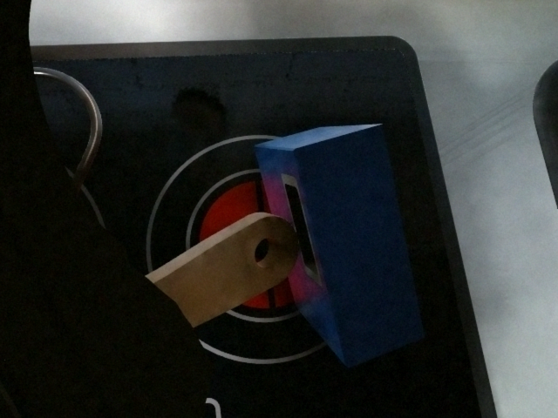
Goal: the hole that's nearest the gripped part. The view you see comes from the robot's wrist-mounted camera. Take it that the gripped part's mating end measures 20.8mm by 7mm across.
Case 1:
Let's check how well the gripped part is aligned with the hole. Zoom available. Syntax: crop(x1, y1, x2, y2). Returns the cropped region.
crop(120, 120, 360, 360)
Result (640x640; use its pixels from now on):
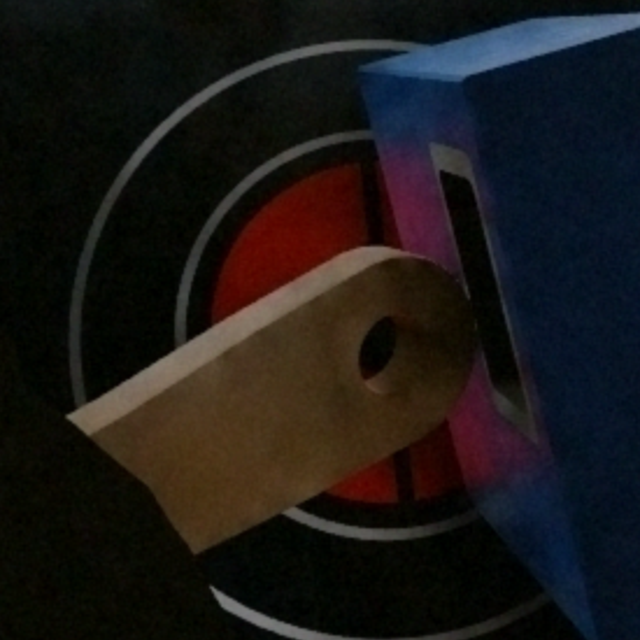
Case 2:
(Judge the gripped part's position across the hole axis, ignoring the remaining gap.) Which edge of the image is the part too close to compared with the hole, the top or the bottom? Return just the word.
bottom
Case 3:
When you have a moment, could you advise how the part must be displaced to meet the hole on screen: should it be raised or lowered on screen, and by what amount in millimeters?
Raised, 1 mm
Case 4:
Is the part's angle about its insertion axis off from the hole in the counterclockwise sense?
No.
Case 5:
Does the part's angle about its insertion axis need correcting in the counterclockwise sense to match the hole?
Yes.
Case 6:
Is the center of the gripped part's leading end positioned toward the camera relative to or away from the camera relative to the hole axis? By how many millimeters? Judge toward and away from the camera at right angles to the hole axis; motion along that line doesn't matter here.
Away, 3 mm
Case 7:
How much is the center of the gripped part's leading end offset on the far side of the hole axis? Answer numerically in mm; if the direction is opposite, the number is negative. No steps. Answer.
3
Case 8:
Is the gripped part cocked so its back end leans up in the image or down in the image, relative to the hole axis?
Down
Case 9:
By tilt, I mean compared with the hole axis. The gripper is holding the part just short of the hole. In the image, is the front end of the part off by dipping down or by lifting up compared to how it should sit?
up
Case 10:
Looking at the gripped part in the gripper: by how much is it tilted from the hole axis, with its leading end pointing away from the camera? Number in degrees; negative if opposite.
16
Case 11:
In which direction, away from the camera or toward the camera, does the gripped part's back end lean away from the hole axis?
Toward
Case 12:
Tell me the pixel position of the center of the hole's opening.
(482, 290)
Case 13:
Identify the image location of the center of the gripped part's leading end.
(456, 305)
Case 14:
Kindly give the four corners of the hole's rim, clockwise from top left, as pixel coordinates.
(437, 168), (471, 180), (529, 418), (492, 387)
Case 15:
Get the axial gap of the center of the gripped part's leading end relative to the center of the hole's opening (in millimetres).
3 mm
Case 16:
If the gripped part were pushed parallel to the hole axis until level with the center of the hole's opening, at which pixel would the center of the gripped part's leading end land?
(479, 297)
